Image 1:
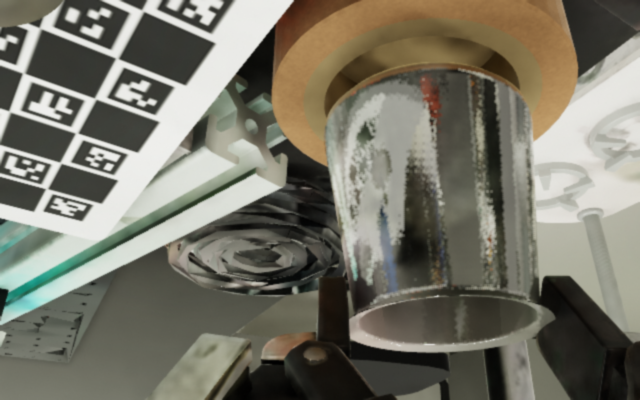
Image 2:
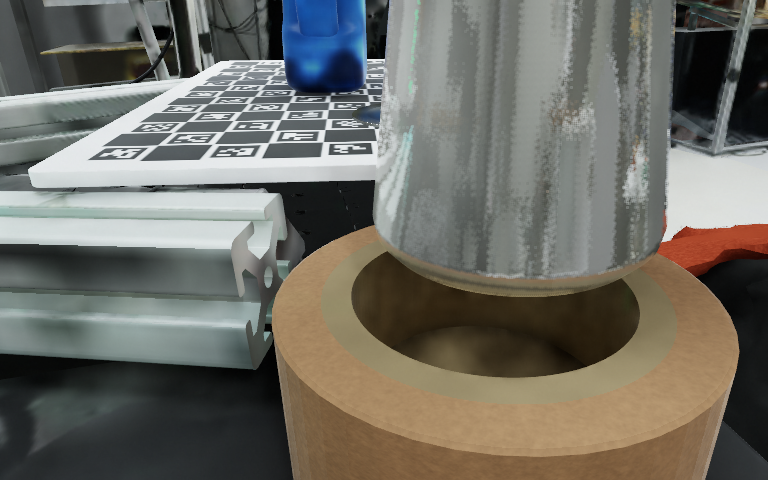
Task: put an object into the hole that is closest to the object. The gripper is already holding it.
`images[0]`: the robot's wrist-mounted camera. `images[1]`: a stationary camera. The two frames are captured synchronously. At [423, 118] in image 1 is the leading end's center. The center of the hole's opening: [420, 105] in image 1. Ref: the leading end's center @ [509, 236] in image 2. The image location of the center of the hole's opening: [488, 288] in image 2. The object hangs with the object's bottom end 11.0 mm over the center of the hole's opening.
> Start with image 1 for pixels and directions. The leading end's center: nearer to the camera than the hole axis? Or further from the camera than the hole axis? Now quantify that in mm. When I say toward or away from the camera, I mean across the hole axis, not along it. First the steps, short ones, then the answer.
Image 1: leading end at [423, 118], hole at [420, 105]
Image 2: leading end at [509, 236], hole at [488, 288]
Let g be the gap along the axis, d the offset away from image 1's camera, and s the offset to the right in image 1
s ≈ 0.7 mm
In image 1 it looks 4.2 mm out along the axis: 0.79 g + 0.61 d = 4.2
In image 2 it looks 12.5 mm out along the axis: 0.87 g - 0.43 d - 0.24 s = 12.5
Solving: g = 11.0 mm, d = -7.3 mm
Answer: 7.3 mm nearer

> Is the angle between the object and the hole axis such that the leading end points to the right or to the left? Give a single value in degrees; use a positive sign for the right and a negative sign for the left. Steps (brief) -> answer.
Leading end at [423, 118]
50 mm back along its center line: [436, 265]
If it were straight, that would be at [437, 263]
The difference has a component of 1.4 px to the left
At about 3.65 px/mm, that's 1.4 / 3.65 = 0.4 mm
Its back end leans asin(0.4 / 50) = 0° that way
Answer: 0

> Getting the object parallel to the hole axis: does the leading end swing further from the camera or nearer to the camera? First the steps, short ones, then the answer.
Leading end at [423, 118]
50 mm back along its center line: [436, 265]
If it were straight, that would be at [437, 263]
The difference has a component of 2.4 px further from the camera
At about 1.42 px/mm, that's 2.4 / 1.42 = 1.7 mm
Its back end leans asin(1.7 / 50) = 2° that way, so its leading end points nearer to the camera
Answer: Further
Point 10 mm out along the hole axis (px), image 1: [422, 129]
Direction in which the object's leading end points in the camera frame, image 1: [0.01, -0.89, 0.46]
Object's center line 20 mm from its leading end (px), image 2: [513, 153]
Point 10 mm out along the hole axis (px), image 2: [490, 250]
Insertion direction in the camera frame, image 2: [0.03, 0.91, 0.41]
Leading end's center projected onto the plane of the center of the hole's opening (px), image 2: [507, 277]
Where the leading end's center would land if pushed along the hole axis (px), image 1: [420, 91]

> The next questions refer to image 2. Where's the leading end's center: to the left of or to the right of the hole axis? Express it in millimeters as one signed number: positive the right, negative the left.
+4.1

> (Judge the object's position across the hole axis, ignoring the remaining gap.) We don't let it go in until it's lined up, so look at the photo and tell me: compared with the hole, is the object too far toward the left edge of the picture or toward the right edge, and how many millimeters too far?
Toward the right edge, 4.1 mm
